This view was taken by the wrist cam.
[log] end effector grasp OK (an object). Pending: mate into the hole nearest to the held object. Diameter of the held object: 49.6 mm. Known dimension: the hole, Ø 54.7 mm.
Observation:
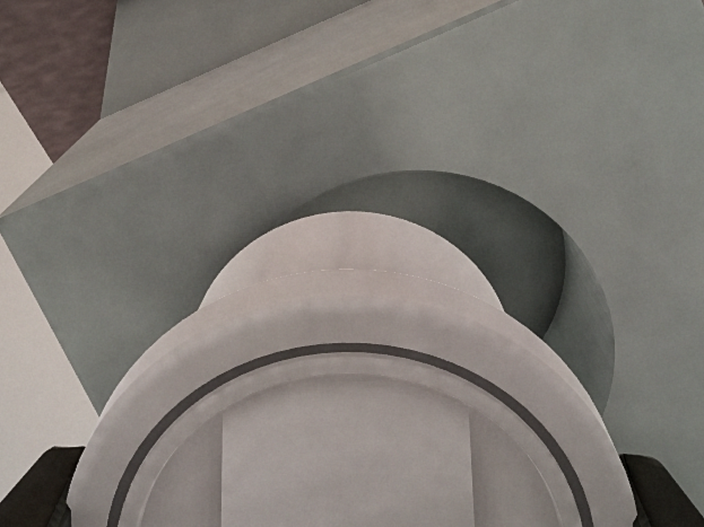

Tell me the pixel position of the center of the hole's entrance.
[415, 360]
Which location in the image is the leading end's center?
[350, 364]
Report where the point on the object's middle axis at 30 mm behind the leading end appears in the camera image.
[350, 512]
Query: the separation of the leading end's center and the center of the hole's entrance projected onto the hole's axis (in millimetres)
16.9 mm
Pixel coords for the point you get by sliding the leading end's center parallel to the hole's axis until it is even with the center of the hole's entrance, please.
[351, 307]
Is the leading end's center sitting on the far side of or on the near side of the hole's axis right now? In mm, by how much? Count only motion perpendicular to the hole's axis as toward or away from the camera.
Near side, 8.2 mm
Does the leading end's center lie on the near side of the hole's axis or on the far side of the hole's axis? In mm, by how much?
Near side, 8.2 mm
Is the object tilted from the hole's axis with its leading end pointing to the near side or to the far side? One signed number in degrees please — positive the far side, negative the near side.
0
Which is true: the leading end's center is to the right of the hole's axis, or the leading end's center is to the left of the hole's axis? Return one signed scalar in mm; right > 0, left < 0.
-8.4
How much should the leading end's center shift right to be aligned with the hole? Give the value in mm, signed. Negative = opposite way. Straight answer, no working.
8.4
